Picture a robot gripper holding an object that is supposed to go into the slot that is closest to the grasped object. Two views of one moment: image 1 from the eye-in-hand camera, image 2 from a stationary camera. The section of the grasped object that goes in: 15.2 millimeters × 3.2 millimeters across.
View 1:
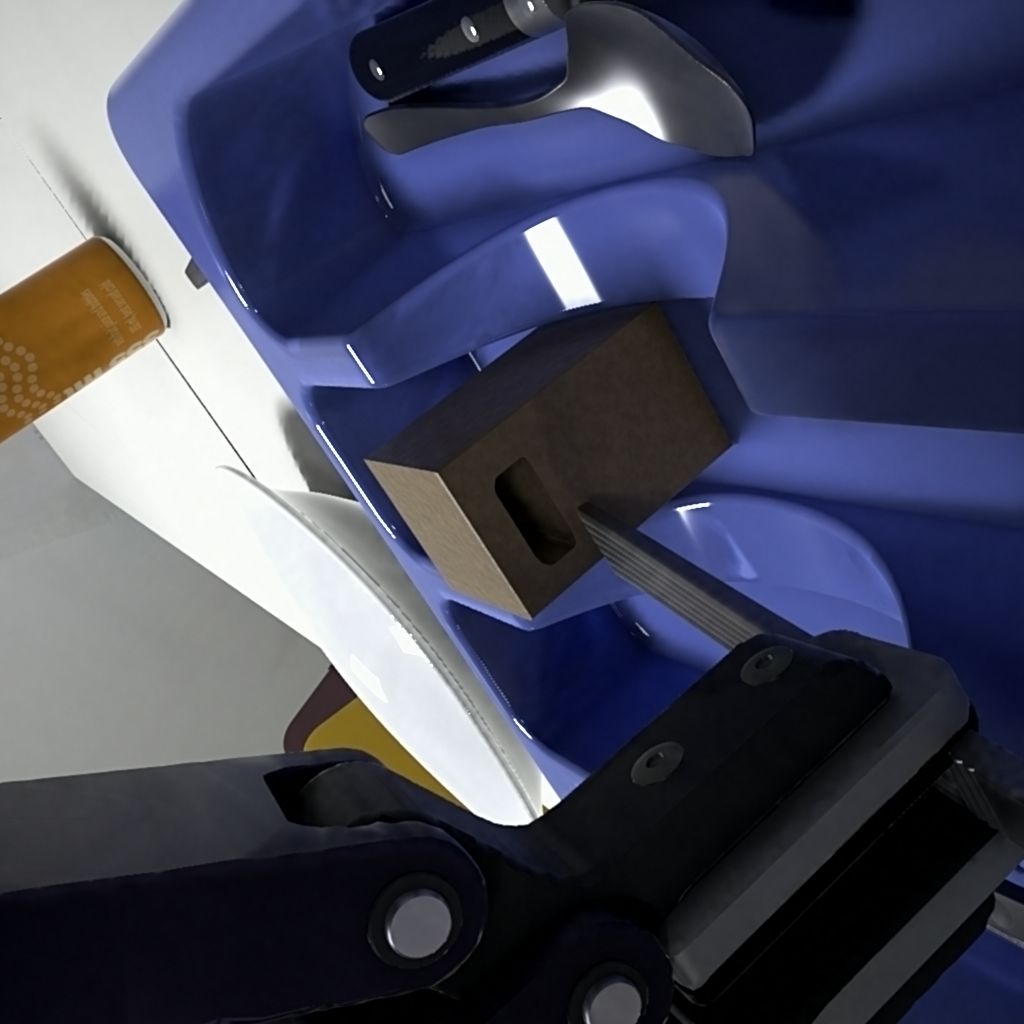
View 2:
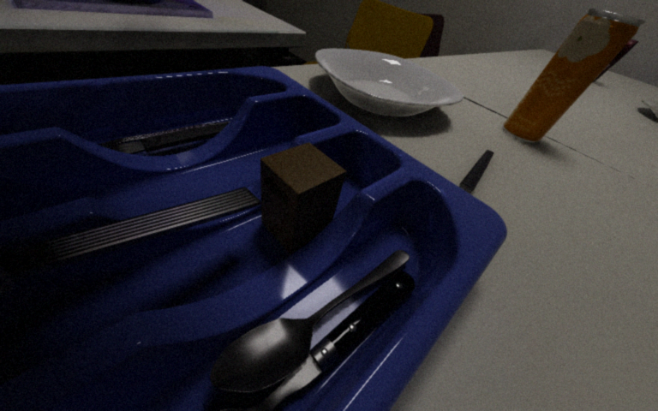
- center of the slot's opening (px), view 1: [535, 513]
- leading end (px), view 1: [600, 537]
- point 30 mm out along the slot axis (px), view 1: [623, 533]
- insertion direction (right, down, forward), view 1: [-0.46, -0.10, 0.88]
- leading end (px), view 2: [253, 194]
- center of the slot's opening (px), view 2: [276, 190]
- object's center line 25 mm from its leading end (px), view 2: [211, 207]
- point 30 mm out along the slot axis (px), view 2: [225, 212]
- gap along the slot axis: 9.9 mm
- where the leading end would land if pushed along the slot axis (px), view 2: [268, 188]
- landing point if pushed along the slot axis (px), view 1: [572, 531]
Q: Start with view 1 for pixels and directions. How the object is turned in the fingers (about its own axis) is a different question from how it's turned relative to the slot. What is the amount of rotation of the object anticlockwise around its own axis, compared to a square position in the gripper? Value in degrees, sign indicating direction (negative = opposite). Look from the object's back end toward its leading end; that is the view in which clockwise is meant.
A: -1
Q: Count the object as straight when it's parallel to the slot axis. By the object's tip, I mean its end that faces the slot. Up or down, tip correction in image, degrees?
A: Down 7°
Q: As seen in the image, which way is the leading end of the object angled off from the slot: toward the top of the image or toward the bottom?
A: top
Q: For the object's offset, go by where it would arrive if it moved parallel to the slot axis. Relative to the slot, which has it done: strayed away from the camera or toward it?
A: away
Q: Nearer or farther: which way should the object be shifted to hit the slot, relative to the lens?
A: Nearer
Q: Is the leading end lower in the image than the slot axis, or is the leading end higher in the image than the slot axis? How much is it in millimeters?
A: 1.6 mm lower
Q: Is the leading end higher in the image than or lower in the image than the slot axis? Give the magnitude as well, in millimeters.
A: 1.6 mm lower
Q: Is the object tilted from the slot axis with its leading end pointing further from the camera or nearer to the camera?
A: further
